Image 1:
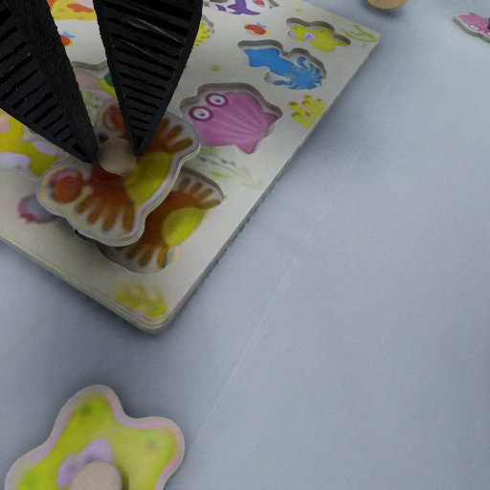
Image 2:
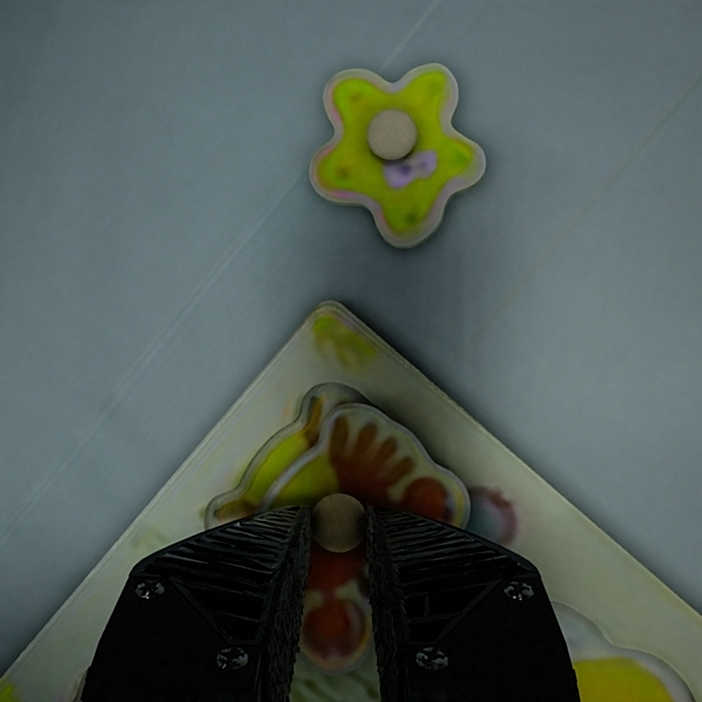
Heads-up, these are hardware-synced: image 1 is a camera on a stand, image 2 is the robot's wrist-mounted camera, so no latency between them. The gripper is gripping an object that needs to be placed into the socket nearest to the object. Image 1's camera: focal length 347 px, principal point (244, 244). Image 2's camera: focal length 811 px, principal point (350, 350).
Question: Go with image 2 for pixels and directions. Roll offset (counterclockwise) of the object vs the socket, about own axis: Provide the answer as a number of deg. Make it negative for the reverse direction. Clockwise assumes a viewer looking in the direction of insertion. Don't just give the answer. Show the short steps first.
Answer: Across its leading end, its midline runs from (276, 477) to (413, 594)
Matched to the socket, that would run from (280, 472) to (409, 599)
So it's rolled about 4° counterclockwise
Answer: 4
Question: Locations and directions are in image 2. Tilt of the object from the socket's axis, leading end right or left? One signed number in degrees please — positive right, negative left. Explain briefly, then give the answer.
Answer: Leading end at (343, 534)
10 mm back along its center line: (343, 532)
If it were straight, that would be at (336, 542)
The difference has a component of 7.1 px right
At about 4.26 px/mm, that's 7.1 / 4.26 = 1.7 mm
Its tail end leans asin(1.7 / 10) = 10° that way, so its leading end points left
Answer: -10
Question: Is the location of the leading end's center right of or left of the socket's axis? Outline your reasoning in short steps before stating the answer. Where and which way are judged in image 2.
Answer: Leading end at (343, 534), socket at (318, 503)
Gap along the axis ≈ 18.7 mm
Pushed straight in, it lands at (355, 522)
Its miss has a component of 36.5 px right
Scale that way ≈ 3.69 px/mm
Offset = 36.5 / 3.69 = 9.9 mm
Answer: Right
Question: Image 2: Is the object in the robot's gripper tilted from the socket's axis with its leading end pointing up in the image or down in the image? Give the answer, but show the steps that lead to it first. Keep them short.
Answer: Leading end at (343, 534)
10 mm back along its center line: (343, 532)
If it were straight, that would be at (336, 542)
The difference has a component of 9.7 px up in the image
At about 4.36 px/mm, that's 9.7 / 4.36 = 2.2 mm
Its tail end leans asin(2.2 / 10) = 13° that way, so its leading end points down in the image
Answer: Down
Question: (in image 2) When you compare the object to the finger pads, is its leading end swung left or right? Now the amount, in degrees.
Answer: 0°
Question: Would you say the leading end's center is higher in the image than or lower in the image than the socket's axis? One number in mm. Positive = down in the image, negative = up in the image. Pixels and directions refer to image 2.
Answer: 4.7
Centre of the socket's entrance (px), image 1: (152, 207)
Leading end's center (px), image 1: (122, 168)
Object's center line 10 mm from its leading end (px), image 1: (114, 153)
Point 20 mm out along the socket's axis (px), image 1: (149, 174)
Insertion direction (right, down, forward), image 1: [-0.16, 0.55, 0.82]
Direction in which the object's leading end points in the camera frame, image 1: [-0.04, 0.33, 0.94]
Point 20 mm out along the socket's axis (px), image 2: (302, 515)
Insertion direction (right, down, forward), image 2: [0.16, 0.04, 0.99]
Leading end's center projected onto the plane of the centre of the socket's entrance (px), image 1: (128, 200)
